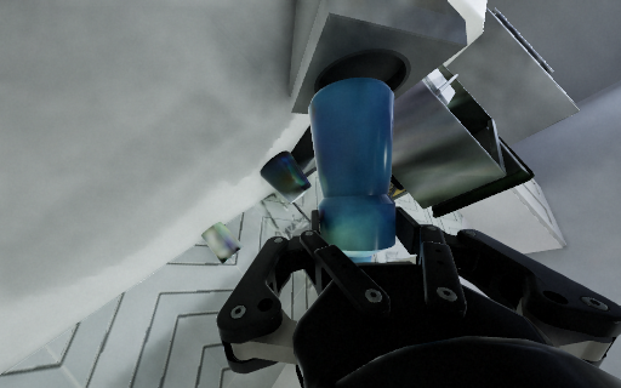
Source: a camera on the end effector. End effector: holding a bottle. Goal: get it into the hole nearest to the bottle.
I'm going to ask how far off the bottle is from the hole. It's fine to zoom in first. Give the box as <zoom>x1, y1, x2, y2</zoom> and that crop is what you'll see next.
<zoom>210, 10, 500, 300</zoom>
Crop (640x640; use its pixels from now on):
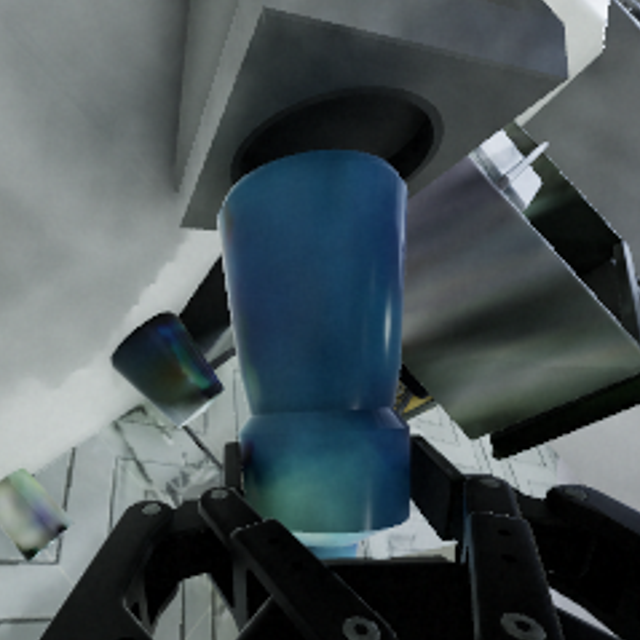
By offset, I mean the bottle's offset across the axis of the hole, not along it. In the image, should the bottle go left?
No
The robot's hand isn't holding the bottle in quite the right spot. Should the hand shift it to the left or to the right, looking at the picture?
It should shift it to the right.
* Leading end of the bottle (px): x=307, y=203
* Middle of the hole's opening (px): x=330, y=166
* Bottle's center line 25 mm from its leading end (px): x=311, y=265
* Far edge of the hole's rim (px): x=331, y=210
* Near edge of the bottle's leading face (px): x=301, y=151
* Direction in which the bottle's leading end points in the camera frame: [-0.05, -1.00, 0.03]
